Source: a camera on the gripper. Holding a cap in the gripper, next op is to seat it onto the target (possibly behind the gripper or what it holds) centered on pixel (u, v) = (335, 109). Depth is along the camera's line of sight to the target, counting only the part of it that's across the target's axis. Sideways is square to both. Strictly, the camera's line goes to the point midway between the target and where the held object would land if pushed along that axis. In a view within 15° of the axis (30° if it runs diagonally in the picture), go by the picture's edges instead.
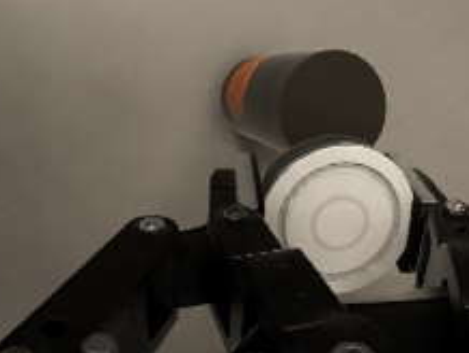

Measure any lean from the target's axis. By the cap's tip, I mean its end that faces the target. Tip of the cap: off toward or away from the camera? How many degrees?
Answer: Away, 8°
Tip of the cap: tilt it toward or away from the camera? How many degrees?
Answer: Toward, 8°
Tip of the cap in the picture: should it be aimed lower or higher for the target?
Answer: lower
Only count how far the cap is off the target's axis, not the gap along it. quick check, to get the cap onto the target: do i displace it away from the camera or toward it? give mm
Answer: away from the camera, 8.2 mm
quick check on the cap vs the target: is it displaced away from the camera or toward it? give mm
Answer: toward the camera, 8.2 mm
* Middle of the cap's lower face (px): x=328, y=206
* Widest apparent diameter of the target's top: 118 px
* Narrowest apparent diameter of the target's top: 106 px
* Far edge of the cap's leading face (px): x=391, y=228
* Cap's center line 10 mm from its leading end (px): x=337, y=220
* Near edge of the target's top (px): x=282, y=89
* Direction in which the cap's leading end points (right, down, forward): [-0.01, -0.09, 1.00]
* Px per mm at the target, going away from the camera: 2.7
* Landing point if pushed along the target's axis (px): x=285, y=181
